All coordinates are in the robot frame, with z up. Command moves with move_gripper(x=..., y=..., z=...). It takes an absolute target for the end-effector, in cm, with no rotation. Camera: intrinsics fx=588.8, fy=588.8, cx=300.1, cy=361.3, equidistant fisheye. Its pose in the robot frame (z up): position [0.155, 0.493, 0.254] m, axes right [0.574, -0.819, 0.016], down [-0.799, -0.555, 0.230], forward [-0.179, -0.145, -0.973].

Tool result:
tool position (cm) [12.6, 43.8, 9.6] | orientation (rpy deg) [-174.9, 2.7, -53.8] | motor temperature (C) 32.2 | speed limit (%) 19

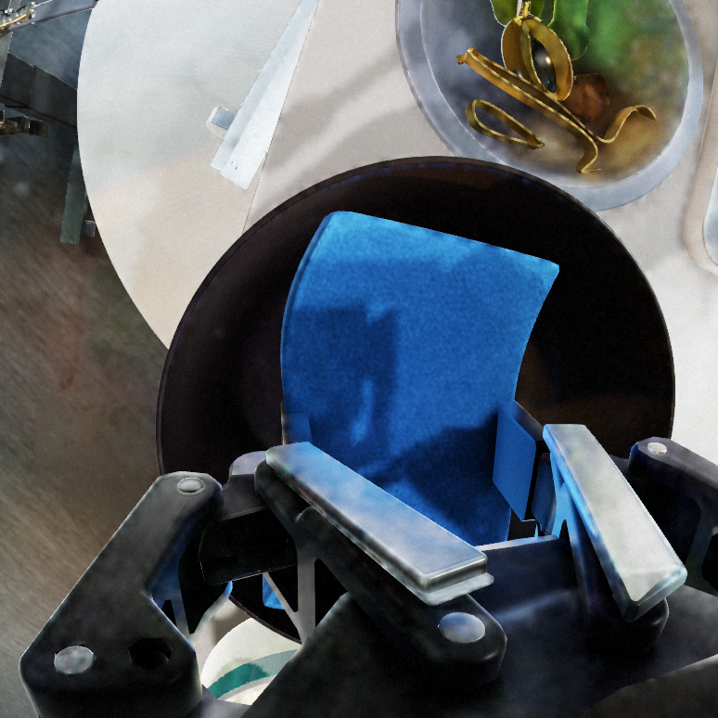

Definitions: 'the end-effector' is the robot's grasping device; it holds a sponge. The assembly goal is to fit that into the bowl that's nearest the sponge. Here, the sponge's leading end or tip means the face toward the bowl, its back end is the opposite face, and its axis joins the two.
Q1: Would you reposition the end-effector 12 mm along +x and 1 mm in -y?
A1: move_gripper(x=13.8, y=43.7, z=9.6)
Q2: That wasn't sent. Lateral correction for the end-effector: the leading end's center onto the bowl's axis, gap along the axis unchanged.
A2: move_gripper(x=12.8, y=42.1, z=9.6)
